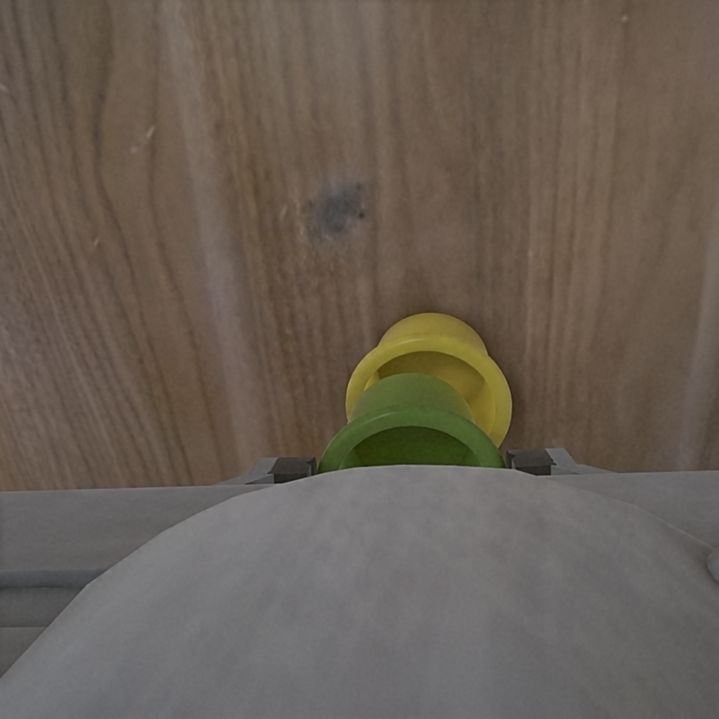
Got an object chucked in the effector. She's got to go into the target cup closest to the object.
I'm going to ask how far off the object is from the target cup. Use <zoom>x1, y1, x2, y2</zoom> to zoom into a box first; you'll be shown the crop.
<zoom>190, 230, 520, 560</zoom>
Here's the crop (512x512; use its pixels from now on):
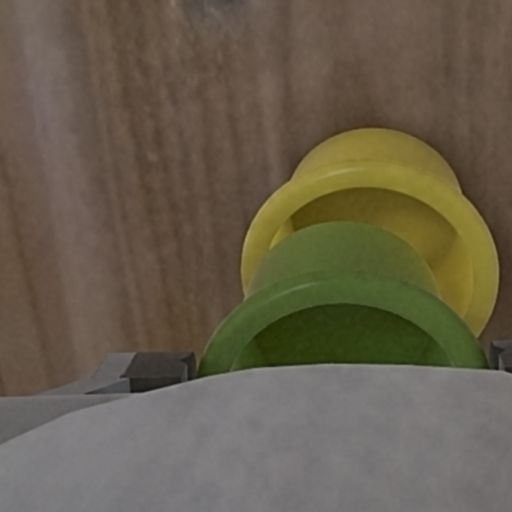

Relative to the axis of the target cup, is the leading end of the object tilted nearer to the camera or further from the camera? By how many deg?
further, 3.6 degrees

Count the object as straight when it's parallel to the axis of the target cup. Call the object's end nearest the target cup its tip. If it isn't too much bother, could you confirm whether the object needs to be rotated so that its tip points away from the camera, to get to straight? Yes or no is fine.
No

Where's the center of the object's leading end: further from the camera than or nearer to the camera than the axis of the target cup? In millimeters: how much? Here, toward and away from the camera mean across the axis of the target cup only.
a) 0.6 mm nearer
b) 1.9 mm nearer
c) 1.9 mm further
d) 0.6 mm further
b

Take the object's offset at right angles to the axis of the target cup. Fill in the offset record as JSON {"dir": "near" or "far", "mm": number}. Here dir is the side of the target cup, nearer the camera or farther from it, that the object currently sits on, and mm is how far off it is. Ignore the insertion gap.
{"dir": "near", "mm": 1.9}

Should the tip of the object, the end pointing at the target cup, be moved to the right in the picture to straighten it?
Yes

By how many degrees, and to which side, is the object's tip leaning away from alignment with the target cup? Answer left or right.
3.5 degrees, left

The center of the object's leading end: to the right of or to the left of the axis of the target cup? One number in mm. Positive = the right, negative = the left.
-4.6

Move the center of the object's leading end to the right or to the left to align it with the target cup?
right
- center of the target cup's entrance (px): (367, 282)
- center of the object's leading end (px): (342, 309)
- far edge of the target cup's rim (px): (358, 368)
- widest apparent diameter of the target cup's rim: 209 px
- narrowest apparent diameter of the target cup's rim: 178 px
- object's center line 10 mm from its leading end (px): (342, 334)
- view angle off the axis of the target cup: 30.2 degrees
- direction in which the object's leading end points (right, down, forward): [0.06, -0.38, 0.92]
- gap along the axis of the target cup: 15.2 mm
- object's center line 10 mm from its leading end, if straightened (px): (339, 336)
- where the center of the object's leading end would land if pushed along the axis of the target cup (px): (346, 272)
